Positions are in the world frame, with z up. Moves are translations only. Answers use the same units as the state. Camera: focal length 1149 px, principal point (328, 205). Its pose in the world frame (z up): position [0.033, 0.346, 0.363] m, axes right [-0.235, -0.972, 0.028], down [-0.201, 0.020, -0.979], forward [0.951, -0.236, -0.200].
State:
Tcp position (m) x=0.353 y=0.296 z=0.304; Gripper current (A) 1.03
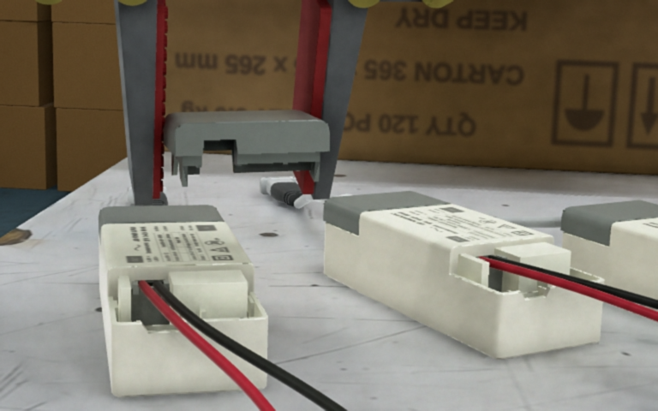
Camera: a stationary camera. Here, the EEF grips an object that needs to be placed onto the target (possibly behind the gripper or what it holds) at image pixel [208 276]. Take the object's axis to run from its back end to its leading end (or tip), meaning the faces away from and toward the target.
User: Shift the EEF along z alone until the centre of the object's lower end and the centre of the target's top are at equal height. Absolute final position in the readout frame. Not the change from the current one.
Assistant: x=0.353 y=0.296 z=0.278

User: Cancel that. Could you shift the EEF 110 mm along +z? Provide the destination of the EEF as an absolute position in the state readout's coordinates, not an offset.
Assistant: x=0.353 y=0.296 z=0.414
